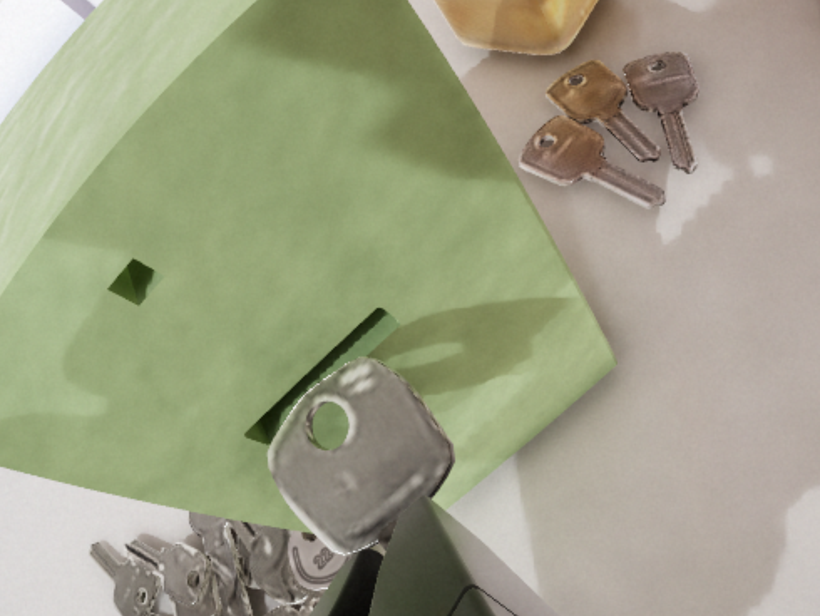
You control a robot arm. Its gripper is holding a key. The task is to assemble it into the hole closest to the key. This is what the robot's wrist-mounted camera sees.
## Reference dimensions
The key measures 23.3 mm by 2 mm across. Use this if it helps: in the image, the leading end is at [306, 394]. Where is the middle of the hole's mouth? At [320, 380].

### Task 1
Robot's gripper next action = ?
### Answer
Swing the key's tail end 7.6° left and 13.9° closer to the camera, pivoting on its leading end. Shift the key 3 mm right and 4 mm farther from the camera. Then slide it straight in.
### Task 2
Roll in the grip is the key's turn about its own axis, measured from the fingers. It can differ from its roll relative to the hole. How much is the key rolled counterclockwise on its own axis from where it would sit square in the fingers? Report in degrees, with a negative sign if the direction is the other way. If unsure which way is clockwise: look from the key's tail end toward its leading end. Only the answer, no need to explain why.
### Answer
-2.4
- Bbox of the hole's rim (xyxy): [241, 305, 402, 445]
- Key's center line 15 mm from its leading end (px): [375, 481]
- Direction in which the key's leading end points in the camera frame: [-0.64, -0.72, 0.27]
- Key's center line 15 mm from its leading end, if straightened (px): [356, 482]
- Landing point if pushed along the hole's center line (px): [296, 376]
